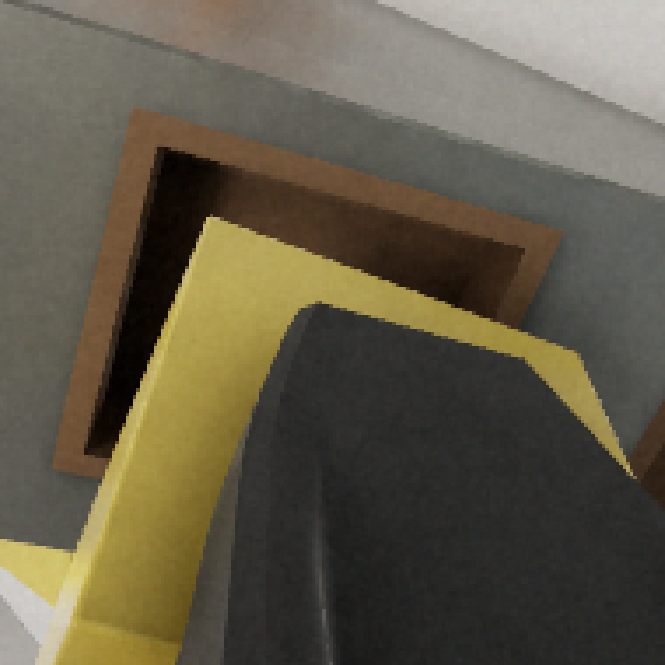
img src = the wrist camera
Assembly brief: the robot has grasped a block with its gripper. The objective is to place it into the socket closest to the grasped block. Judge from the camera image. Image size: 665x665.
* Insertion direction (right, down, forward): [-0.06, -0.39, 0.92]
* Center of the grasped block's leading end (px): [324, 426]
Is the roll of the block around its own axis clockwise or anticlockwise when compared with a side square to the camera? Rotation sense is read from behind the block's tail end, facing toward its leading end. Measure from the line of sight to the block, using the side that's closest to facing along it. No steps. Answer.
Clockwise
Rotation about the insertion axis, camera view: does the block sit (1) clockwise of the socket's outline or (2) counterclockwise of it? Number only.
1
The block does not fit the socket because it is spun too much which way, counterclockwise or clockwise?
clockwise
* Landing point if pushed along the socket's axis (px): [319, 358]
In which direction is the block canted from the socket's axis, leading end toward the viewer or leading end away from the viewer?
Toward
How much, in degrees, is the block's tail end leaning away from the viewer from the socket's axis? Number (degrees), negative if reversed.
4
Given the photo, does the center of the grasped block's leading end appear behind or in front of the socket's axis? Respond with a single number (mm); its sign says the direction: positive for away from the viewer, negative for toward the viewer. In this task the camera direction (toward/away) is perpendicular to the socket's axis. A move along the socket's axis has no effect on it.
1
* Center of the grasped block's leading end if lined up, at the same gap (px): [295, 424]
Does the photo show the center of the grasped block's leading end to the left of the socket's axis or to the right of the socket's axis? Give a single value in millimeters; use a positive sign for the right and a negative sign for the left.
3
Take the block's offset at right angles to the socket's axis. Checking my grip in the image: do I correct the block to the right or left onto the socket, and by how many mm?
Left, 3 mm
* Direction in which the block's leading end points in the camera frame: [0.00, -0.46, 0.89]
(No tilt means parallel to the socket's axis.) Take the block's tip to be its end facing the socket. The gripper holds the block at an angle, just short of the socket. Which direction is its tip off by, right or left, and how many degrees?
Right, 3 degrees
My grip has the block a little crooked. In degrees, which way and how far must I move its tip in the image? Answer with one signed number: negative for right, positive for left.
3°
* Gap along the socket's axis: 13 mm
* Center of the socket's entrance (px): [294, 356]
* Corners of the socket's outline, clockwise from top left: [158, 144], [526, 249], [400, 519], [82, 454]
